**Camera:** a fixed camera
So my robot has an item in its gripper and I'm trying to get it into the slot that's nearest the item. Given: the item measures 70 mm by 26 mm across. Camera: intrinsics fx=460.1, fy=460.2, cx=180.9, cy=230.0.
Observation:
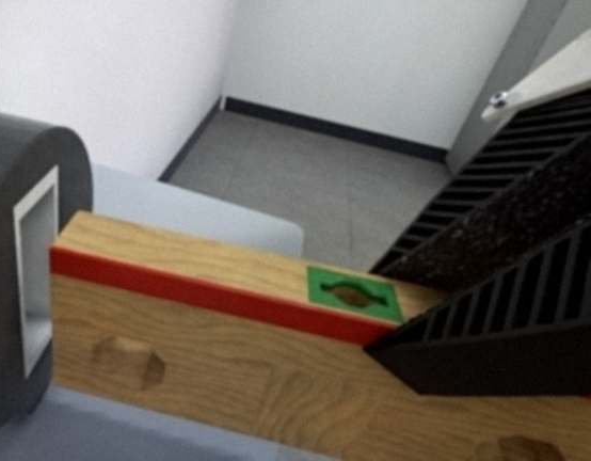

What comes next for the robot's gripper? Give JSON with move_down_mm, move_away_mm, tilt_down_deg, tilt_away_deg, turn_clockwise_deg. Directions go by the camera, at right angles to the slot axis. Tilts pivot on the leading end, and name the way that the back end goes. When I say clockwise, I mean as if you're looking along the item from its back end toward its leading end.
{"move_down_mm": -6.3, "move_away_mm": -6.1, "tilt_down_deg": 1, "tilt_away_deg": 1, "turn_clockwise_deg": -1}

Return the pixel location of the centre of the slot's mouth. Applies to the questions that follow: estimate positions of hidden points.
(40, 278)

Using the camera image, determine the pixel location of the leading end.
(65, 302)

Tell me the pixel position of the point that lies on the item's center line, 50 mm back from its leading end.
(189, 332)

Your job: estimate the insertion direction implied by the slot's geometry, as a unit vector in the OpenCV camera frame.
[-0.97, -0.23, 0.08]

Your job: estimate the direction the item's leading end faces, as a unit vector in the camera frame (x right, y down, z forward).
[-0.97, -0.21, 0.09]

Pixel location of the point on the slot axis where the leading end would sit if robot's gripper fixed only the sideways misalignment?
(65, 285)

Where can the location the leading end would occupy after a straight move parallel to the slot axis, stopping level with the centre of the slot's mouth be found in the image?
(40, 295)

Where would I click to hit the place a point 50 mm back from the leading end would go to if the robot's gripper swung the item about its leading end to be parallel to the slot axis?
(189, 334)

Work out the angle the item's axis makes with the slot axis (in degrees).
1.2 degrees
